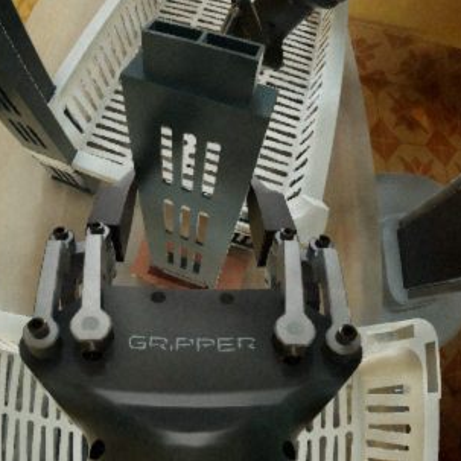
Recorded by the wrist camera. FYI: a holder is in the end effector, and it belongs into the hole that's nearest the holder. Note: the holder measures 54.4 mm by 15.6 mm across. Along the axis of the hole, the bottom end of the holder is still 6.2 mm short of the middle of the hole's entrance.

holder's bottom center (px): (185, 275)
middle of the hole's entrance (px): (180, 275)
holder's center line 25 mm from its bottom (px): (186, 265)
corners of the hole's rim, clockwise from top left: (153, 256), (213, 276), (207, 294), (147, 273)
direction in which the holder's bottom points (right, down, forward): [-0.06, 0.63, 0.78]
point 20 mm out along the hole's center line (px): (179, 273)
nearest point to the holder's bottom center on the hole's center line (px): (180, 274)
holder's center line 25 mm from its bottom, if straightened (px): (185, 272)
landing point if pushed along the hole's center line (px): (185, 275)
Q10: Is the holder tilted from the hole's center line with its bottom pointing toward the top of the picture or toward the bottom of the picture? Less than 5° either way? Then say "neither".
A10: down
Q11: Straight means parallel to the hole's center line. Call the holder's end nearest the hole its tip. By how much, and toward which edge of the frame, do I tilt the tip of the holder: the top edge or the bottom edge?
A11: 12° toward the top edge
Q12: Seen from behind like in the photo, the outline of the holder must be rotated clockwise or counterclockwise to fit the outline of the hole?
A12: counterclockwise
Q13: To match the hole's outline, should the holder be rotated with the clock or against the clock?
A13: against
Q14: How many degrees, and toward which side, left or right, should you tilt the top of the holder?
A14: 2 degrees, left
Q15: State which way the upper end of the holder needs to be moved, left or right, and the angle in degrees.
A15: Left, 2 degrees
